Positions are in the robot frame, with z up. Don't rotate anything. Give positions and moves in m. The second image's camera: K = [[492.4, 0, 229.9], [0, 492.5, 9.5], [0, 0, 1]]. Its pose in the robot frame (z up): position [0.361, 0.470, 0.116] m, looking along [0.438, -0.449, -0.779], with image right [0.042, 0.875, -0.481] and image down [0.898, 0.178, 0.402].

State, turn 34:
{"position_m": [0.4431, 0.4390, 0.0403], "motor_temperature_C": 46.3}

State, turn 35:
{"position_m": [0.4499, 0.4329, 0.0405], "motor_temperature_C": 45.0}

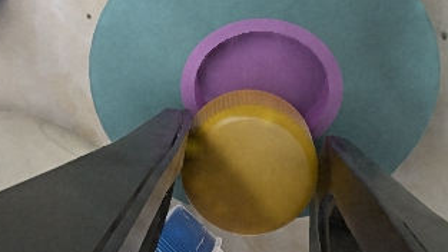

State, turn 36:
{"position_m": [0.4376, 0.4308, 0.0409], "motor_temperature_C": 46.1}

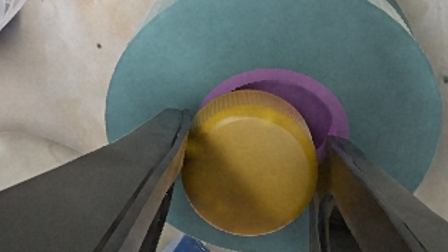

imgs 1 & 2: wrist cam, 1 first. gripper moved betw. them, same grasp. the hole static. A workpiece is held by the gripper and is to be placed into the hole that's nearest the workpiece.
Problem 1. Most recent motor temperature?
46.1 C
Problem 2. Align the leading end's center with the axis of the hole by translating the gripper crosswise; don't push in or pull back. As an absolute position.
[0.4371, 0.4355, 0.0386]
